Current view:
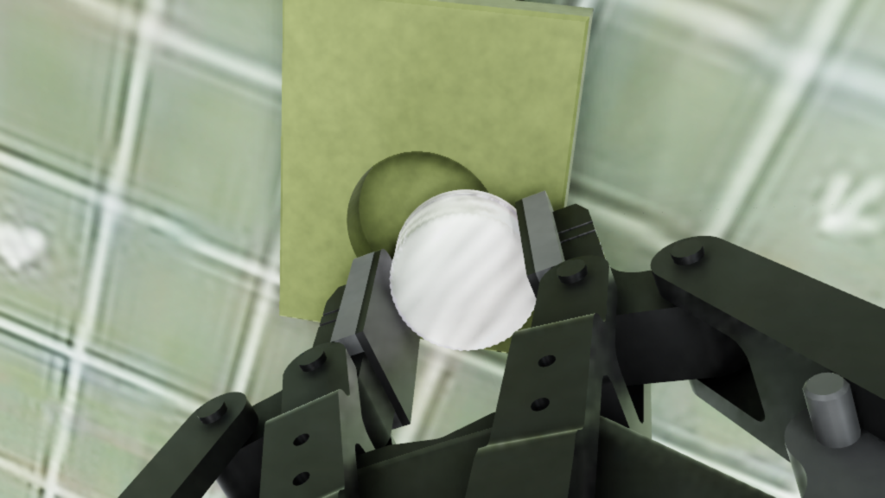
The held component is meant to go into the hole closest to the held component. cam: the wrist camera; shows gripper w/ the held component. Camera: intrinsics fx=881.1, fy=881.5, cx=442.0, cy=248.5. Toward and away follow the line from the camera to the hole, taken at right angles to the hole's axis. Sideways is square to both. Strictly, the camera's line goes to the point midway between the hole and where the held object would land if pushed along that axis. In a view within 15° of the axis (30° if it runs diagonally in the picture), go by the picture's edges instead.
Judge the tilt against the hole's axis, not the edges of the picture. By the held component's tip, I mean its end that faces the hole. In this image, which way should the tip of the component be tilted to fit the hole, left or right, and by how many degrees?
Right, 8.3 degrees
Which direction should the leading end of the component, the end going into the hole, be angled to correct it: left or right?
right
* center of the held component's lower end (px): (466, 256)
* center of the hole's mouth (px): (421, 227)
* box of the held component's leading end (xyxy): [396, 189, 536, 319]
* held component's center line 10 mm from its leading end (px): (464, 274)
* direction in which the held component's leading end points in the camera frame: [0.05, -0.37, 0.93]
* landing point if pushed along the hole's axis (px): (468, 252)
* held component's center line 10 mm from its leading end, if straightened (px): (457, 273)
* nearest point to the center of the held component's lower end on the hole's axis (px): (419, 231)
